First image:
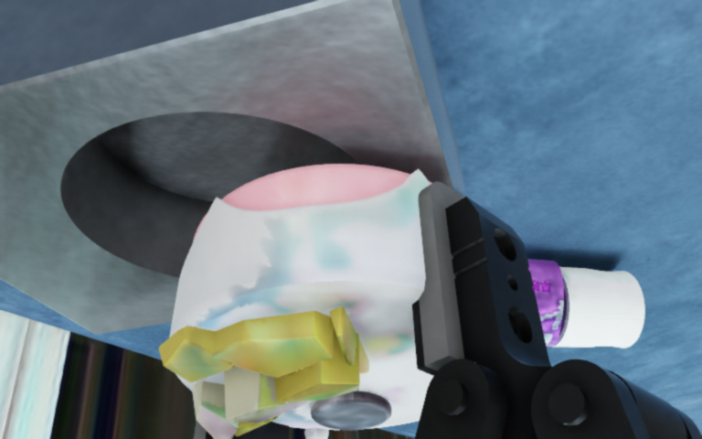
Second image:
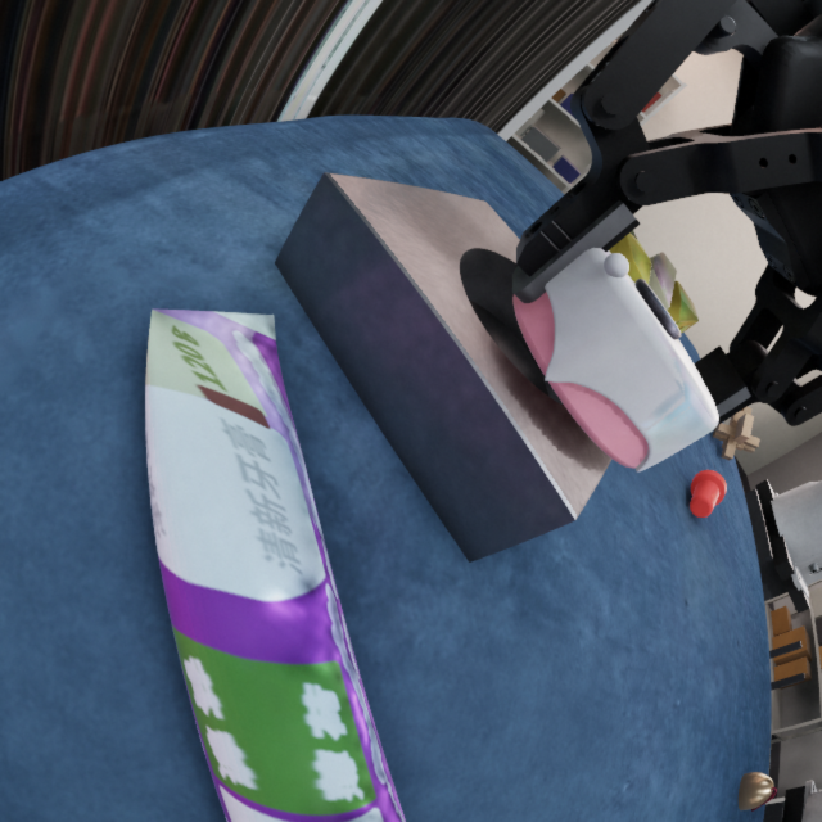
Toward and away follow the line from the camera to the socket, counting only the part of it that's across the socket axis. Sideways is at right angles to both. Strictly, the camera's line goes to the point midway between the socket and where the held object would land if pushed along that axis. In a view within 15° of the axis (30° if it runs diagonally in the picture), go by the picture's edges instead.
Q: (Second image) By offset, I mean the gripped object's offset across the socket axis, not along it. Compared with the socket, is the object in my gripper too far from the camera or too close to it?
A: It's too close to the camera.
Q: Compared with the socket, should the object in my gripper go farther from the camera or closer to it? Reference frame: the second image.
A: It should go farther from the camera.
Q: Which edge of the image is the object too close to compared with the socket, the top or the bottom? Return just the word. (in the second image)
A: bottom
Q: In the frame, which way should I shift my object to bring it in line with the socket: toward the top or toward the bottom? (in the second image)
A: top
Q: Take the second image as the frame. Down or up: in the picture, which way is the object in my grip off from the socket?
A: down
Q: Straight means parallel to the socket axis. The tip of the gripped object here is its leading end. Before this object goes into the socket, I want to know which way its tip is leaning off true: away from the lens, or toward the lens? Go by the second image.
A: Toward the lens
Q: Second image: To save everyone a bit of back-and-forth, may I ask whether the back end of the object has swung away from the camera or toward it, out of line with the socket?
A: Away
